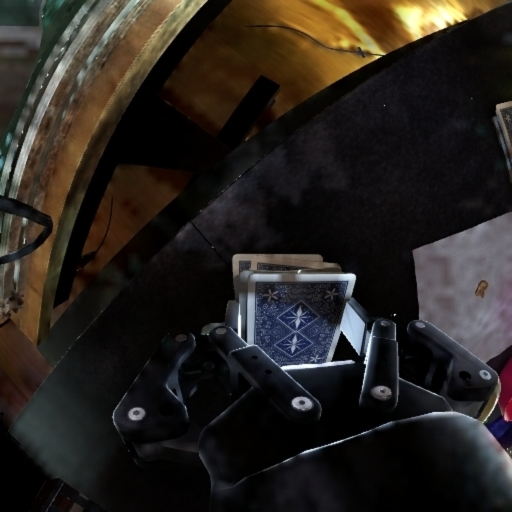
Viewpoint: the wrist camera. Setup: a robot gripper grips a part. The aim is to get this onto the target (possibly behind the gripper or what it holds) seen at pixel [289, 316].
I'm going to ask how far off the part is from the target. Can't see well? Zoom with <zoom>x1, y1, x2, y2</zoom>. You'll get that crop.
<zoom>140, 170, 400, 430</zoom>
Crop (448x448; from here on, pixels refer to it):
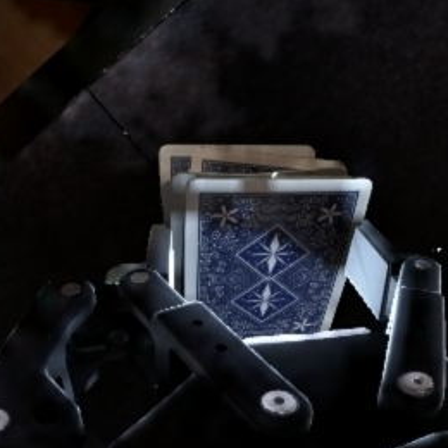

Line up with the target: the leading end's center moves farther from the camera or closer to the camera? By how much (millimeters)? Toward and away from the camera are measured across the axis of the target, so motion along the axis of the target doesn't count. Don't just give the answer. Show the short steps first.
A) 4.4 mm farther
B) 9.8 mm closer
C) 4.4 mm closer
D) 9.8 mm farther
Leading end at (256, 269), target at (257, 252)
Gap along the axis ≈ 21.7 mm
Pushed straight on, it lands at (254, 244)
Its miss has a component of 8.9 px closer to the camera
Scale that way ≈ 2.02 px/mm
Offset = 8.9 / 2.02 = 4.4 mm
=> A

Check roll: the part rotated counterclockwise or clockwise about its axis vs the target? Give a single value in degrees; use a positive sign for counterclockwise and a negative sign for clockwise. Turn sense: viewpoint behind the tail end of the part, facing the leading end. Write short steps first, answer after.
Across its leading end, its midline runs from (167, 271) to (340, 264)
Matched to the target, that would run from (167, 266) to (338, 269)
So it's rolled about 5° counterclockwise
=> 5

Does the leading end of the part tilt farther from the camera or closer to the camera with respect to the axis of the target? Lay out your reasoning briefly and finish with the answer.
Leading end at (256, 269)
10 mm back along its center line: (259, 288)
If it were straight, that would be at (257, 283)
The difference has a component of 5.4 px farther from the camera
At about 2.24 px/mm, that's 5.4 / 2.24 = 2.4 mm
Its tail end leans asin(2.4 / 10) = 14° that way, so its leading end points closer to the camera
=> closer

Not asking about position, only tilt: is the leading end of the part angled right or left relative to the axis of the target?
left

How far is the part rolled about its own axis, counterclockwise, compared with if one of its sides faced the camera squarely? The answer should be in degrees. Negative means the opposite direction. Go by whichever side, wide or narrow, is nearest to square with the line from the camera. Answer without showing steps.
-11
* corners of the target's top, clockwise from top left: (191, 145), (348, 161), (308, 336), (177, 325)
